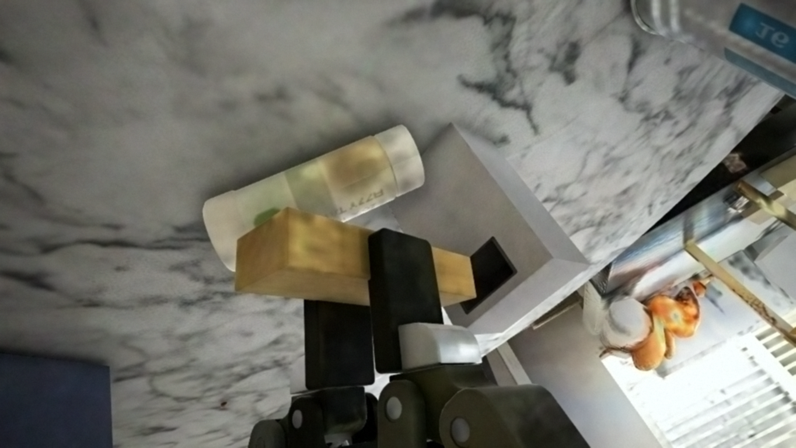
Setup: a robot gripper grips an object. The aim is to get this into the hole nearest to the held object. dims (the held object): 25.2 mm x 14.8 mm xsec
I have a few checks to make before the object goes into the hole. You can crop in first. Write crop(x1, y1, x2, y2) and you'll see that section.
crop(110, 8, 550, 448)
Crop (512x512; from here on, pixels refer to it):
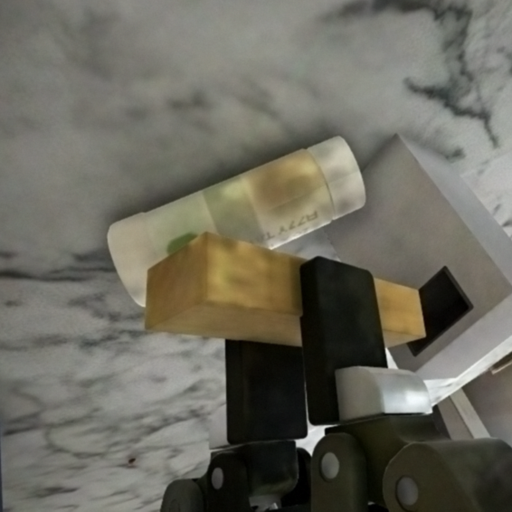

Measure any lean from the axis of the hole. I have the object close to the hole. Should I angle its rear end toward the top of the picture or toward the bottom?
Bottom

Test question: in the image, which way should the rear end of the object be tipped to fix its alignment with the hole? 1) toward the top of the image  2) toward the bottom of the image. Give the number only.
2

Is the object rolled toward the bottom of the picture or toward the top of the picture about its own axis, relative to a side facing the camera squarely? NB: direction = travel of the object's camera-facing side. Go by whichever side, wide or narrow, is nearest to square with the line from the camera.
Up

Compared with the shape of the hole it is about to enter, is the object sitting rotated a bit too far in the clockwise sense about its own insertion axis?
Yes

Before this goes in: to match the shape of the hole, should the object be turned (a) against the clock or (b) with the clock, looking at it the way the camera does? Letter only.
a

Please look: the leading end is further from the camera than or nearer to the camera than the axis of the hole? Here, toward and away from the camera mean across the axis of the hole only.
Nearer

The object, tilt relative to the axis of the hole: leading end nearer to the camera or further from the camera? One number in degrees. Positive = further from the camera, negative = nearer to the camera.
0

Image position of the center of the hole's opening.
(429, 311)

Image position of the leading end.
(390, 323)

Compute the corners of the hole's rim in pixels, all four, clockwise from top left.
(394, 315), (443, 269), (469, 307), (415, 353)

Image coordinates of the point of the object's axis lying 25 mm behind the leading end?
(334, 312)

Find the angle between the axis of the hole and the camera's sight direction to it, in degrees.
34

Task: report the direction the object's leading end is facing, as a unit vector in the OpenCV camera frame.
[0.70, 0.21, 0.68]

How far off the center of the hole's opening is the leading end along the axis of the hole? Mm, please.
30.4 mm

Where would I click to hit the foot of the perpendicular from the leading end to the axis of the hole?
(376, 306)

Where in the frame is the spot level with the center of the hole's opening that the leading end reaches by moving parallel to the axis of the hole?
(443, 326)
